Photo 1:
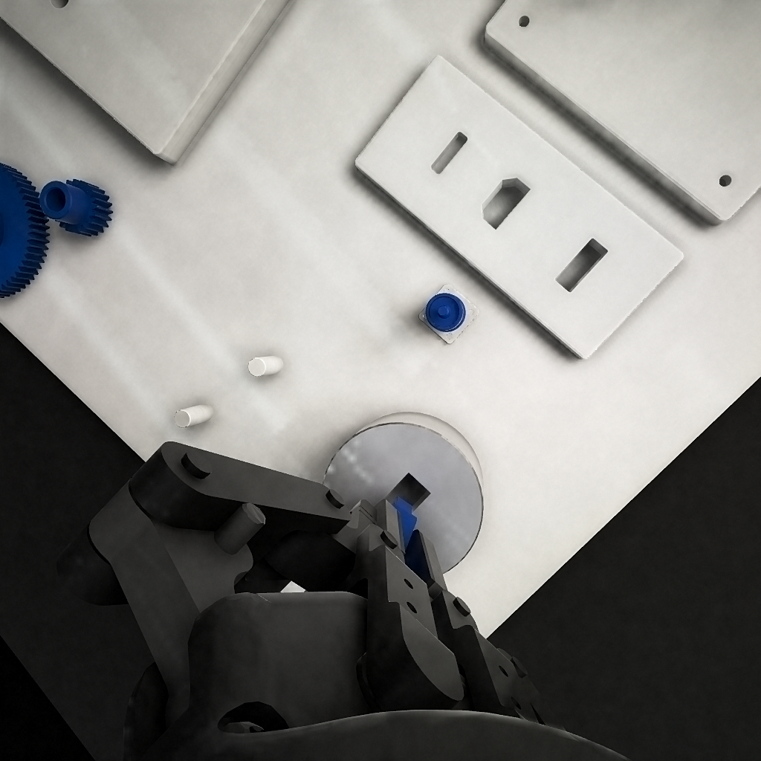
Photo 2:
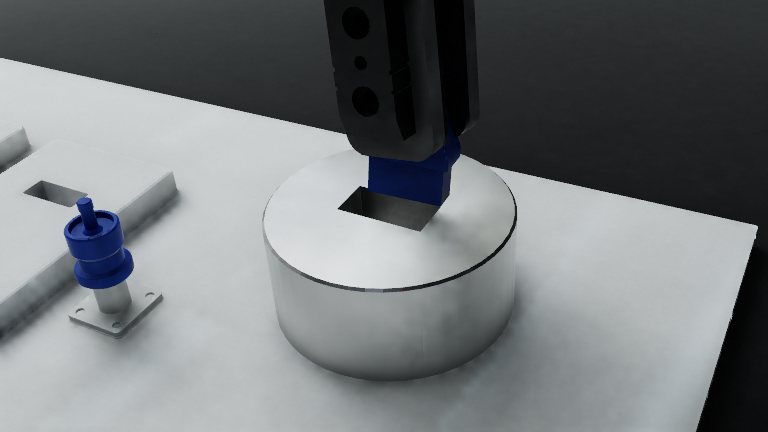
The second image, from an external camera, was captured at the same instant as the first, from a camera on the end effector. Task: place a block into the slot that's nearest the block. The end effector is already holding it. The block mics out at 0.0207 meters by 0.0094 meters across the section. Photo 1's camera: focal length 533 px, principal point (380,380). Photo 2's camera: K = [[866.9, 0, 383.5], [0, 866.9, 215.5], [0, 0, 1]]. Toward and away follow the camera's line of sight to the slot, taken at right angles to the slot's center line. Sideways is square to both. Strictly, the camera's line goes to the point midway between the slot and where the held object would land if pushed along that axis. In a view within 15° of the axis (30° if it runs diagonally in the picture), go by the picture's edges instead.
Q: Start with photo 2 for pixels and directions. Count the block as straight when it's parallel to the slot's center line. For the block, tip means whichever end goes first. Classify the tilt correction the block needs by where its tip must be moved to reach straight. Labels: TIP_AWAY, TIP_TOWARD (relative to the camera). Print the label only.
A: TIP_AWAY
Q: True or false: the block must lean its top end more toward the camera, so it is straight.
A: True
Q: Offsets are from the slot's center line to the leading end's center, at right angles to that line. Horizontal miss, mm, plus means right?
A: 5 mm
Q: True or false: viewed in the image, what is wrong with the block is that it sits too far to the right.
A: True
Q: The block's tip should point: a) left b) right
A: b
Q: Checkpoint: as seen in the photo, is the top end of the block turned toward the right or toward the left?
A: right
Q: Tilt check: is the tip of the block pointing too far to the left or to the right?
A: left
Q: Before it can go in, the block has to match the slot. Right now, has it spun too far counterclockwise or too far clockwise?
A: counterclockwise
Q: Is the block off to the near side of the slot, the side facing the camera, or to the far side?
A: near
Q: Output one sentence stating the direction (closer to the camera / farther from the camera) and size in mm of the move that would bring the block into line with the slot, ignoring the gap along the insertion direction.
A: Move it 1 mm farther from the camera.
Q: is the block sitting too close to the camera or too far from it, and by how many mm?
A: too close to the camera, 1 mm
